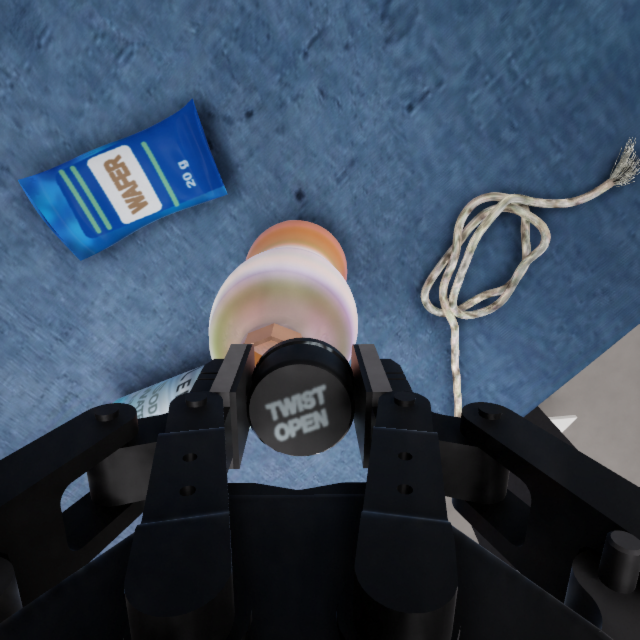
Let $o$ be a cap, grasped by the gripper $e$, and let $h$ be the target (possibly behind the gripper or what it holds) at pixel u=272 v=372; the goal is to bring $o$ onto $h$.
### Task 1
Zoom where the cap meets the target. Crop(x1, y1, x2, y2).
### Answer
crop(170, 240, 390, 460)
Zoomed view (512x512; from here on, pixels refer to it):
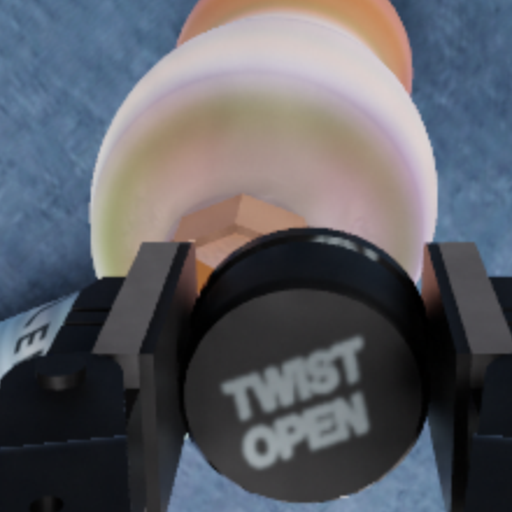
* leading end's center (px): (309, 340)
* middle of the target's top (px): (237, 308)
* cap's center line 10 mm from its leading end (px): (308, 373)
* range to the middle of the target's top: 17.2 cm
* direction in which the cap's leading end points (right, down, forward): [-0.02, -0.30, 0.95]
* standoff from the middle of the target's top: 16.2 mm
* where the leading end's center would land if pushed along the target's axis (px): (311, 291)
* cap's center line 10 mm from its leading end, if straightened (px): (308, 375)

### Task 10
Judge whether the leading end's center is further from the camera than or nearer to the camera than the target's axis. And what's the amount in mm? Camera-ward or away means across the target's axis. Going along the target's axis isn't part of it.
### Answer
4.1 mm nearer

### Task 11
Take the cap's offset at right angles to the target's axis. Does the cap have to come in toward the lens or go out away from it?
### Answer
out
